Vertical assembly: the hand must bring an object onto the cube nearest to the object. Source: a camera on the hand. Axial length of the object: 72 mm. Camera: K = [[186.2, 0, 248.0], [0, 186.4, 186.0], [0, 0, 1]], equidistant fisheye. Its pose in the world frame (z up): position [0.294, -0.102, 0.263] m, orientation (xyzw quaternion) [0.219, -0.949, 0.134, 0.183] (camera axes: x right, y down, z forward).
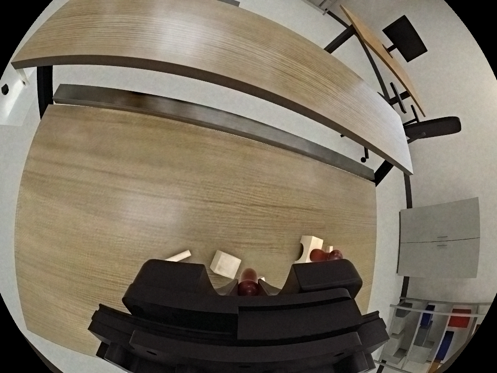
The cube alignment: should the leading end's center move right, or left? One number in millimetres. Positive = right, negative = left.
-12.6
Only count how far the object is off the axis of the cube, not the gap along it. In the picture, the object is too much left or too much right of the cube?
Too much right
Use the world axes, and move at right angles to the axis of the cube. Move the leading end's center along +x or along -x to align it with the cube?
+x
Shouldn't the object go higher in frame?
Yes
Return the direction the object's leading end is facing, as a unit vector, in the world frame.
[-0.41, -0.10, -0.91]
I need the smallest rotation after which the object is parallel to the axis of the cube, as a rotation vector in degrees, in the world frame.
[6, -24, 0]
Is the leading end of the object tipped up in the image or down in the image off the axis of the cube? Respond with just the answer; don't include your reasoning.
down
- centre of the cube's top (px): (228, 266)
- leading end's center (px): (249, 275)
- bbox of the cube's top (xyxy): [214, 252, 241, 279]
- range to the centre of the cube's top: 25.2 cm
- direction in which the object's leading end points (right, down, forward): [0.01, 0.26, 0.97]
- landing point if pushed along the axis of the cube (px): (237, 267)
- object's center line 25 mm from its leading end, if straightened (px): (258, 280)
